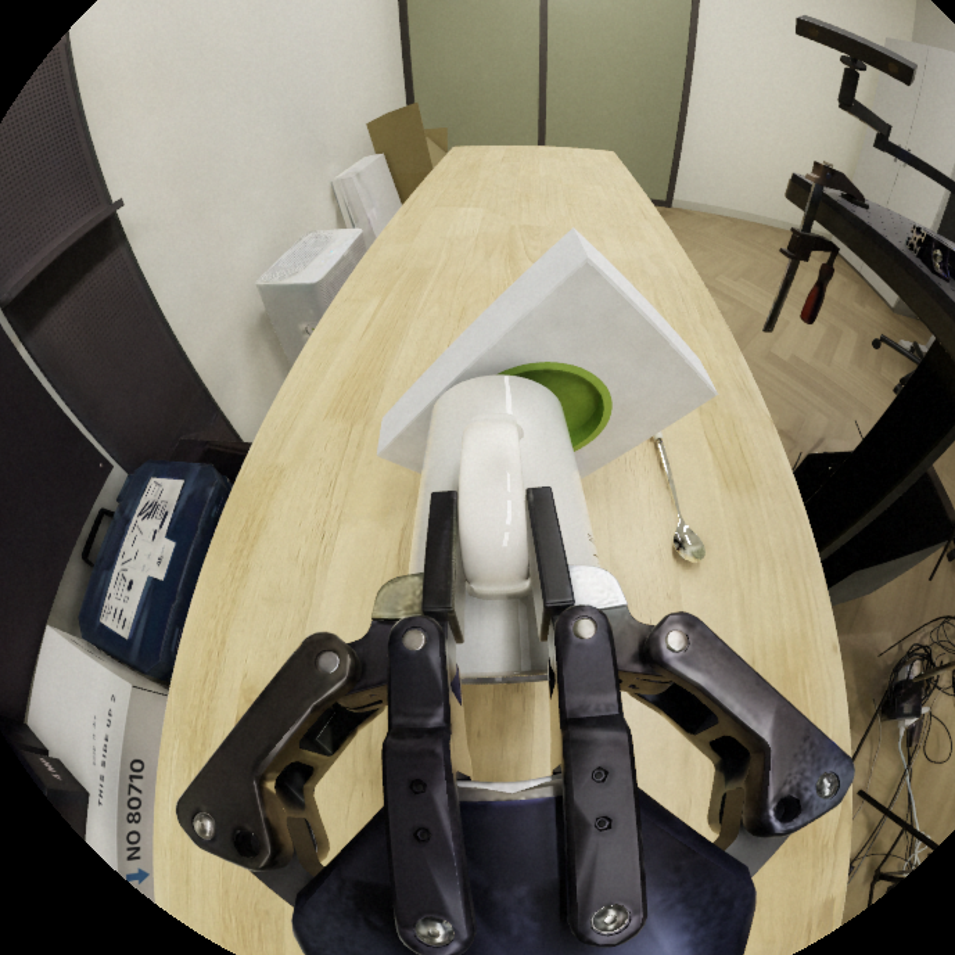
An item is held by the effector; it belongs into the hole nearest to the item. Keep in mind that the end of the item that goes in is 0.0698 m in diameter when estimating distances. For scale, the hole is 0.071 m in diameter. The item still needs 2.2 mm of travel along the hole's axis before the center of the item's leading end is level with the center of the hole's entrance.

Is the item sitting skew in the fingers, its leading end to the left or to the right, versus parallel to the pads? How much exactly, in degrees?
1° right

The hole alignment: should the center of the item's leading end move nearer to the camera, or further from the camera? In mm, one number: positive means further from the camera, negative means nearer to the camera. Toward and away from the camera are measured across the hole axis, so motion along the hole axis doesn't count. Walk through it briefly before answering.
Leading end at (497, 418), hole at (538, 418)
Gap along the axis ≈ 2.2 mm
Pushed straight in, it lands at (497, 415)
Its miss has a component of 7.6 px nearer to the camera
Scale that way ≈ 1.23 px/mm
Offset = 7.6 / 1.23 = 6.2 mm
Answer: +6.2

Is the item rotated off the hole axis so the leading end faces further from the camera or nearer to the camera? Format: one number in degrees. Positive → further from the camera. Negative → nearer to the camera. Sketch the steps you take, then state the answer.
If it were straight, the item would be seen about 49° from end-on
It's seen about 52° from end-on
Its rear end leans 52 - 49 = 3° further from the camera, so its leading end points nearer to the camera
Answer: -3

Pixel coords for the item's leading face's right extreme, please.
(562, 412)

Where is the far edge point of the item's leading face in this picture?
(503, 454)

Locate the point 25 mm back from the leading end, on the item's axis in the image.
(498, 459)

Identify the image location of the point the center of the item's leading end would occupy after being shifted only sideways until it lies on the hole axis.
(539, 421)

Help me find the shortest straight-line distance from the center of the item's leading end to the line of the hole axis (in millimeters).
22.6
